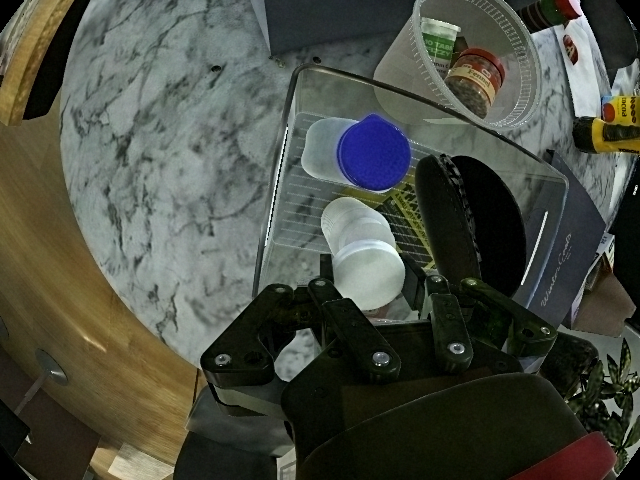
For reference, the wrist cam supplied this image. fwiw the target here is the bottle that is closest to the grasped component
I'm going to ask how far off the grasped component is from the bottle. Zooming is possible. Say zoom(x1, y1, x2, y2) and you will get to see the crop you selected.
zoom(270, 190, 430, 350)
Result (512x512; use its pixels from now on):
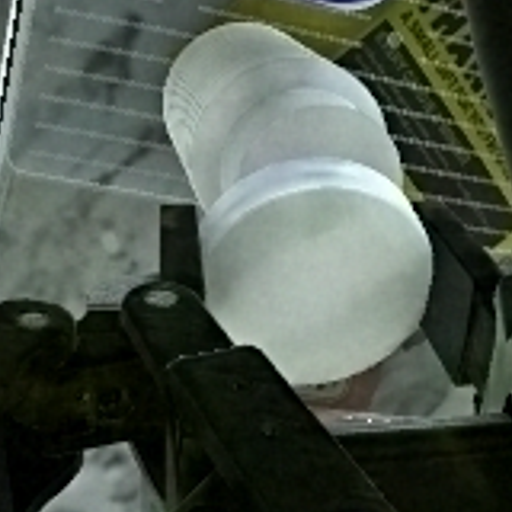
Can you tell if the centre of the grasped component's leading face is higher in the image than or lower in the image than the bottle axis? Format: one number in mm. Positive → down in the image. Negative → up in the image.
4.4
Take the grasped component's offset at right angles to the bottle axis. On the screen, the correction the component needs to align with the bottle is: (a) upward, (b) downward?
(a) upward
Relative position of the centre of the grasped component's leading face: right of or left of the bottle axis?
left
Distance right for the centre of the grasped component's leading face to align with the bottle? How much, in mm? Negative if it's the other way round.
11.1
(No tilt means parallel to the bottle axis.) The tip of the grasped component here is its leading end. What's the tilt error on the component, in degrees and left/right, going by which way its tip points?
5.5° right
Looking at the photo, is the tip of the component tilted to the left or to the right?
To the right.
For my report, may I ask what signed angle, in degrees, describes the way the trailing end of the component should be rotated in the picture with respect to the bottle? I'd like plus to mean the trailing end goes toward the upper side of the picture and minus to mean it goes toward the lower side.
+9.5°
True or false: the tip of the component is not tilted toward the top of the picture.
False
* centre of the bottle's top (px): (320, 190)
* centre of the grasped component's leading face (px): (306, 261)
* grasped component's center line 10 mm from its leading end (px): (315, 291)
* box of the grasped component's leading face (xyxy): [188, 156, 420, 351]
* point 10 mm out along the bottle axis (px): (333, 205)
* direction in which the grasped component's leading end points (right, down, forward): [-0.01, -0.45, 0.89]
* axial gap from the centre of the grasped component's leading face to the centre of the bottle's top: 28.5 mm
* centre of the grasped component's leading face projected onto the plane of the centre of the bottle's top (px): (272, 210)
